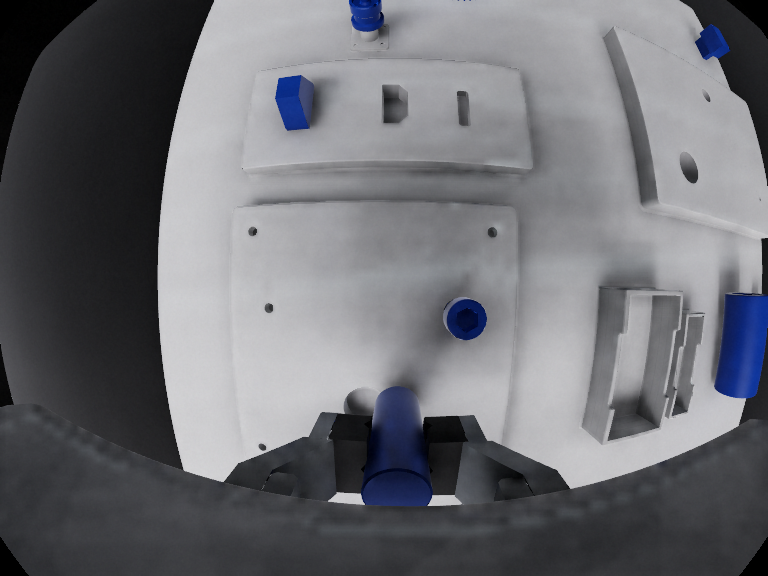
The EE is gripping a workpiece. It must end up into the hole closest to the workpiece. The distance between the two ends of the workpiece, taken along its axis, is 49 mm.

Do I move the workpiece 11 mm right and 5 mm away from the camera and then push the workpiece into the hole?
Not yet. That move goes the wrong way. Move the workpiece 11 mm left and 5 mm away from the camera. Then slide it straight in.
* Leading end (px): [397, 405]
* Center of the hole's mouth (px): [366, 408]
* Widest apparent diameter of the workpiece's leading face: 45 px
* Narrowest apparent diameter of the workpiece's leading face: 39 px
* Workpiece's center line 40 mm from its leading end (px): [397, 473]
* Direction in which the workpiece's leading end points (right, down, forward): [0.04, -0.08, 1.00]
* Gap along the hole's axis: 5 mm
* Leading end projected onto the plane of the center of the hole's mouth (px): [397, 400]
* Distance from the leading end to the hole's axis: 12 mm
